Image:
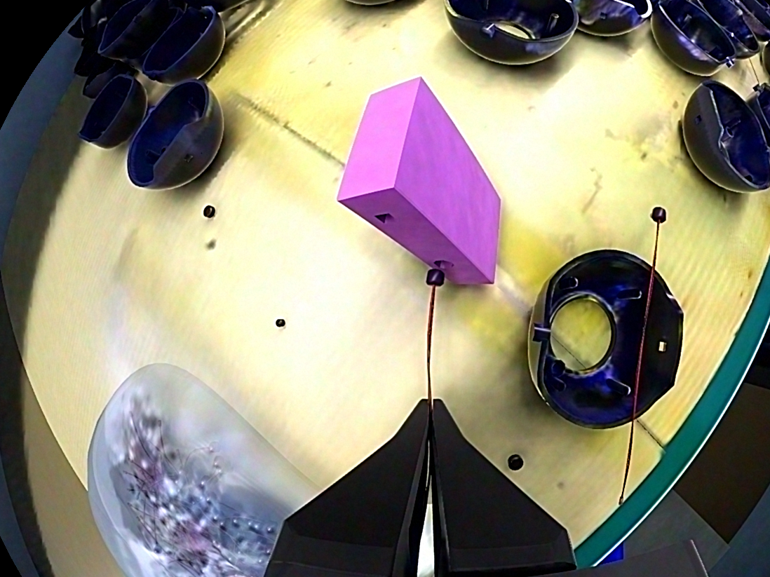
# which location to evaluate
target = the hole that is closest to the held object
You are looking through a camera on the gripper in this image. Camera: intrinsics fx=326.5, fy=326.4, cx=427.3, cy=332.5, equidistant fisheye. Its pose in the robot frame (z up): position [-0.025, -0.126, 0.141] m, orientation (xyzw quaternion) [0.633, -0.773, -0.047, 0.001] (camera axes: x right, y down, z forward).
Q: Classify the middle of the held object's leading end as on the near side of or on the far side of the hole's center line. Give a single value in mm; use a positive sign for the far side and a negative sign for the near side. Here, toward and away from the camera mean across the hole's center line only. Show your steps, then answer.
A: Leading end at [435, 271], hole at [444, 264]
Gap along the axis ≈ 1.7 mm
Pushed straight in, it lands at [436, 266]
Its miss has a component of 3.2 px to the far side
Scale that way ≈ 0.94 px/mm
Offset = 3.2 / 0.94 = 3.4 mm
Answer: 3.4

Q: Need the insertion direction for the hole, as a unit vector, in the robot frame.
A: [0.93, -0.32, -0.20]

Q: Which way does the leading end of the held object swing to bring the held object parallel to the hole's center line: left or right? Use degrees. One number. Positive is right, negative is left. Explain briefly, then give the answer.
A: Leading end at [435, 271]
30 mm back along its center line: [428, 357]
If it were straight, that would be at [423, 357]
The difference has a component of 5.3 px right
At about 3.02 px/mm, that's 5.3 / 3.02 = 1.8 mm
Its tail end leans asin(1.8 / 30) = 3° that way, so its leading end points left
Answer: 3

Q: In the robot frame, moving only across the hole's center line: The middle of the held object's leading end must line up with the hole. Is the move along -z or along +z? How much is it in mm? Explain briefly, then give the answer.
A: Move right ≈ 2.7 mm, along [-0.33, -0.94, -0.04]
Move to the far side ≈ -3.4 mm, along [-0.18, 0.10, -0.98]
z: 2.7 × -0.04 + -3.4 × -0.98 = 3.2 mm
Answer: +z, 3.2 mm

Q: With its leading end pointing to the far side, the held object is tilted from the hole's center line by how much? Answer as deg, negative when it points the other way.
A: 0

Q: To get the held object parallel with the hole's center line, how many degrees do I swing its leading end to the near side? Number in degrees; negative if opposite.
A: 0

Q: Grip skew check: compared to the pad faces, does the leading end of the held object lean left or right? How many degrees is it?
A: Right, 3°

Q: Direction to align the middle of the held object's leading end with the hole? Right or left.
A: Right

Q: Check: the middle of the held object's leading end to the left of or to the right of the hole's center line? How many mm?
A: Left, 2.7 mm

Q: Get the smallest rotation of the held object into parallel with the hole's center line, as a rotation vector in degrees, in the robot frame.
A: [-1, 0, -3]

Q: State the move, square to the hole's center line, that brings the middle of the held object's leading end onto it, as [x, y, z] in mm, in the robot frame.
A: [-0.3, -2.9, 3.2]

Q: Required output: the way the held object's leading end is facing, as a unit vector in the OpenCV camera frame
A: [0.08, -0.99, 0.13]

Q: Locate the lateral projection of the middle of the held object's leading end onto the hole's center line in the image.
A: [443, 269]
